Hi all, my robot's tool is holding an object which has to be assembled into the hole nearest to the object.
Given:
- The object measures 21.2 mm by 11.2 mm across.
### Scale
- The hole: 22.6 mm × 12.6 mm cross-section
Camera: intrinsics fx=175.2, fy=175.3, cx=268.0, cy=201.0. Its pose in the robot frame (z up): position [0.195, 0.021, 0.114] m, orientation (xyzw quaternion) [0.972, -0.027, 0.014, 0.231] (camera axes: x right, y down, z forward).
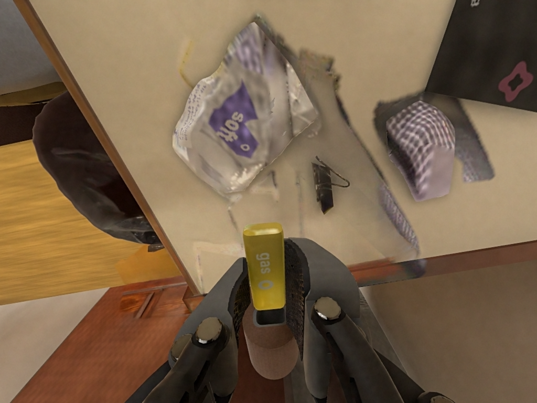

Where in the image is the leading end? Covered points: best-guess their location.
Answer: [269, 302]

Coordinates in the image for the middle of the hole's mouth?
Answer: [270, 315]

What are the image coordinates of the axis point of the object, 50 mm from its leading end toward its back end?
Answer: [264, 244]

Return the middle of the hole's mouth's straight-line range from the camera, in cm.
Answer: 16.1 cm

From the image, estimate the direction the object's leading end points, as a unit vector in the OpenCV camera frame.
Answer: [0.06, 0.89, 0.44]

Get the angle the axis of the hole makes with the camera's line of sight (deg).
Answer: 30°

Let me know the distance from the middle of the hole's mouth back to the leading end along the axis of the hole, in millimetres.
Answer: 25.6 mm

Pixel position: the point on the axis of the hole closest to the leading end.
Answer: [268, 293]

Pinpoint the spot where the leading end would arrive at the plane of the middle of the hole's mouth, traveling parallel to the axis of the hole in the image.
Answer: [271, 324]

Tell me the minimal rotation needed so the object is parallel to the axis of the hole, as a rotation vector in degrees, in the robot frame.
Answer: [0, 0, 0]

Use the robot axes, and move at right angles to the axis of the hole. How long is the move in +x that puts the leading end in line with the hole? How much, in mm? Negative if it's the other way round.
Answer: -0.3

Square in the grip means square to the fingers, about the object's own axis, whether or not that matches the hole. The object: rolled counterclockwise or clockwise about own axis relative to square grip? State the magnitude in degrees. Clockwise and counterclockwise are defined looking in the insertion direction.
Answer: 0°

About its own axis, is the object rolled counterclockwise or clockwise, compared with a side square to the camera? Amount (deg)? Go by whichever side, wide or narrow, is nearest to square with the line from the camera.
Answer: Clockwise, 1°

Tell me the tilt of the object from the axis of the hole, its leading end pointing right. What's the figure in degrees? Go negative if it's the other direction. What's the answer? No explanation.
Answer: 0

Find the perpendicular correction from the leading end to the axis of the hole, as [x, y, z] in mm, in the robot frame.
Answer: [-0.3, 0.0, -6.6]

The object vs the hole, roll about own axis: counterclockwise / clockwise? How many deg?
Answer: 0°

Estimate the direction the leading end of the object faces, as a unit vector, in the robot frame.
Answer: [0.02, -1.00, 0.01]

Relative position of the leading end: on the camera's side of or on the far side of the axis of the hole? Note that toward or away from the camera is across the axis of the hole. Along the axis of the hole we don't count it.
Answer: Camera's side
